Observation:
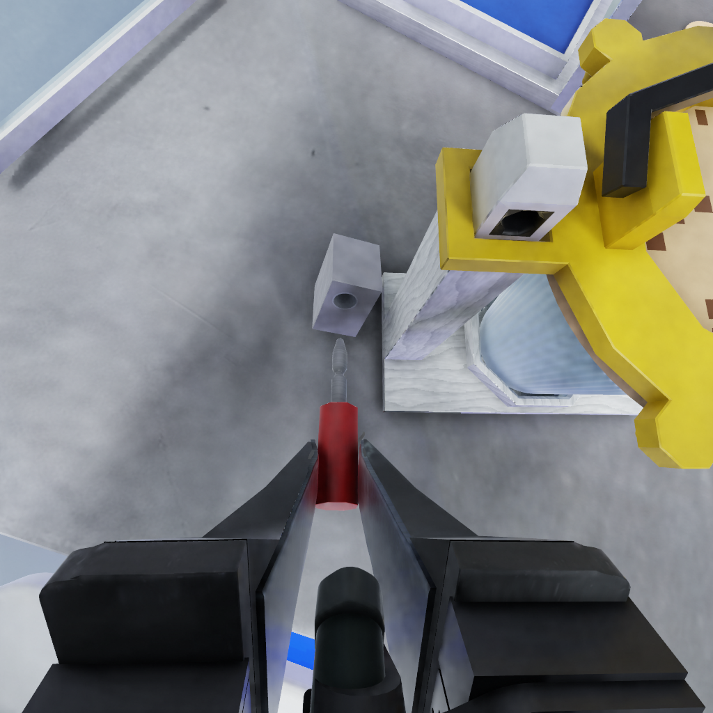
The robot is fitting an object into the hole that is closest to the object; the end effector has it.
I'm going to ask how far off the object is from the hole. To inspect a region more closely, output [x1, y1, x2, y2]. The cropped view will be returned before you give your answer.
[260, 280, 400, 420]
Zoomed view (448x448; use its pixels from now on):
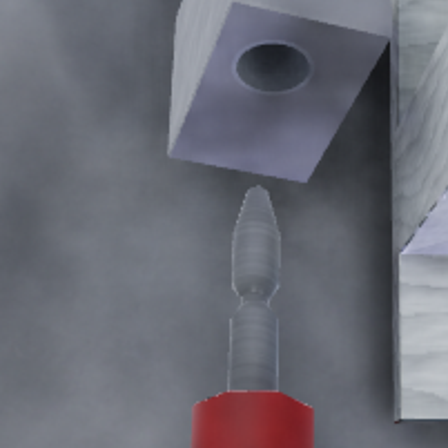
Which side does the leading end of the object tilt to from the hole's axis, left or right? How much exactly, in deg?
Right, 1°
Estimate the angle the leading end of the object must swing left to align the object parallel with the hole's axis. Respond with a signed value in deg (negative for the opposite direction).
1
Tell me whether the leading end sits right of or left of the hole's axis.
Left
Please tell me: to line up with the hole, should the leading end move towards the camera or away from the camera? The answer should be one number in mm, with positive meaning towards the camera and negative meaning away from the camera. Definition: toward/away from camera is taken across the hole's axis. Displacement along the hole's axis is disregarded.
2.8
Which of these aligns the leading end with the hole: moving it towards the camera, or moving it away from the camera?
Towards
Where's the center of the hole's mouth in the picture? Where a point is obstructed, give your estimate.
[272, 68]
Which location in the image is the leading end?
[257, 191]
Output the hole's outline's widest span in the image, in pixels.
73 px
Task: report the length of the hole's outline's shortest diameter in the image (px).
48 px
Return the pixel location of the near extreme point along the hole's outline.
[273, 43]
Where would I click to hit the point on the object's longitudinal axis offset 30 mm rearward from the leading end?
[252, 397]
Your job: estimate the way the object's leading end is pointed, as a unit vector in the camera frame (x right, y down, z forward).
[0.00, -0.85, 0.53]
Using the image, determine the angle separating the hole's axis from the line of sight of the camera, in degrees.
49°
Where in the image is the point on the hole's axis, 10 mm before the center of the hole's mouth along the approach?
[272, 125]
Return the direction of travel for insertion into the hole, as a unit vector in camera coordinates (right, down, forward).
[-0.02, -0.84, 0.54]
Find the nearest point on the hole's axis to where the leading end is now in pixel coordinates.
[272, 178]
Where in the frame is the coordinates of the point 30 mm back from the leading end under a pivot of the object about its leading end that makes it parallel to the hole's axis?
[255, 397]
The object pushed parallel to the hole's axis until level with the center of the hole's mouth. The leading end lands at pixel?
[258, 81]
